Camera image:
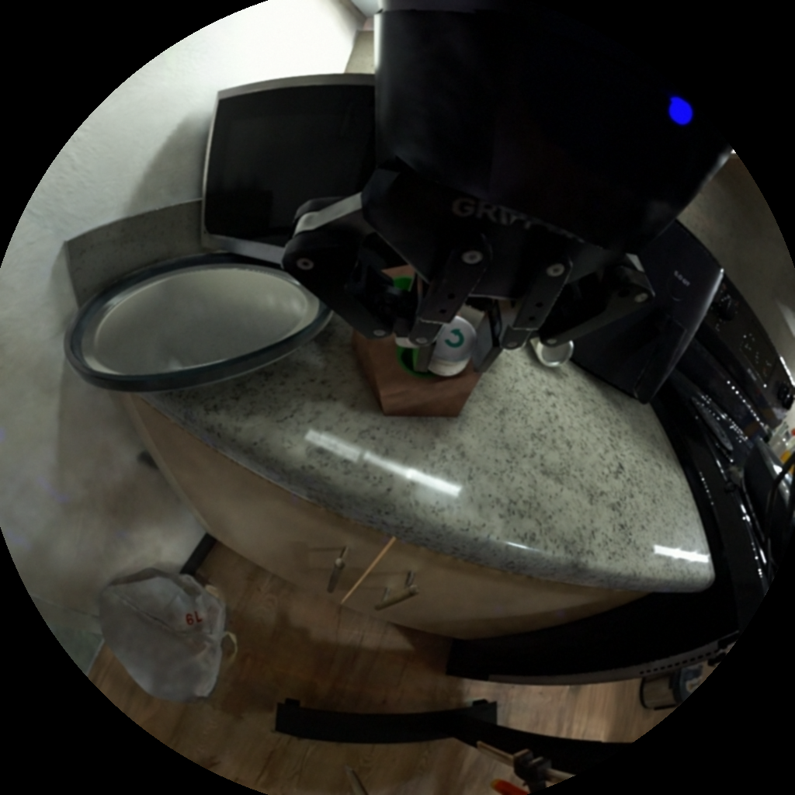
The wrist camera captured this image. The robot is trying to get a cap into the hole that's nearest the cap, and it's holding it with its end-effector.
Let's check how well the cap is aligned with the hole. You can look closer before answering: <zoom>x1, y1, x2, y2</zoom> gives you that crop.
<zoom>370, 280, 530, 440</zoom>
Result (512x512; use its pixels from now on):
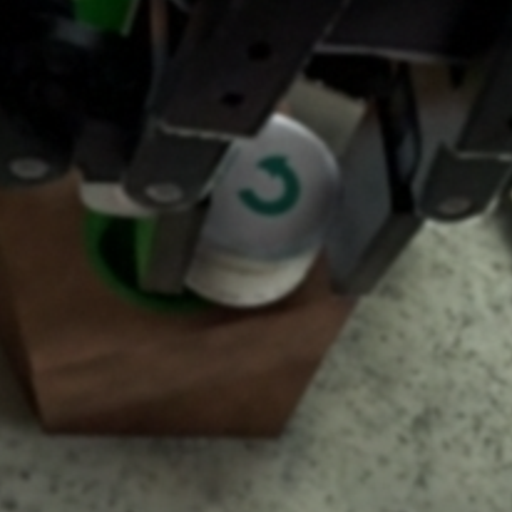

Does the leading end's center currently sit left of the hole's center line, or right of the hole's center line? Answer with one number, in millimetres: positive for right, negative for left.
12.2

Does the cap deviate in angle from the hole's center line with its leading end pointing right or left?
Left

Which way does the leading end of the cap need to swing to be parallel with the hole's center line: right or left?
Right

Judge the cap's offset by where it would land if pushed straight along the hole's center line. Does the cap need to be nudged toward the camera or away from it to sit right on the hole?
Away from it

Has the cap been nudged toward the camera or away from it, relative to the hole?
Toward it

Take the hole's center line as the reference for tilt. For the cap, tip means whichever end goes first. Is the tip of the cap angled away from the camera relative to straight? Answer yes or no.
yes

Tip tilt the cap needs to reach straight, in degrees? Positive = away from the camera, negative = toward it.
-5°

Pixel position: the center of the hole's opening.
[175, 230]

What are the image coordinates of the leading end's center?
[237, 231]

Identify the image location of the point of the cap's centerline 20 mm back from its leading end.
[256, 188]

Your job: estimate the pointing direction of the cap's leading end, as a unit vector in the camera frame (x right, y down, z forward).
[-0.02, 0.23, 0.97]

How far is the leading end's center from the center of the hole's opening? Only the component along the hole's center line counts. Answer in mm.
7.3 mm

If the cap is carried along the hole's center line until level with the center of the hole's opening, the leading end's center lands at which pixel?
[233, 248]

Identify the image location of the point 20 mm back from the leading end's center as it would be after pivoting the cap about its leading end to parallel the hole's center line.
[250, 179]

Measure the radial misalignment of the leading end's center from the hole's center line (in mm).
12.3 mm
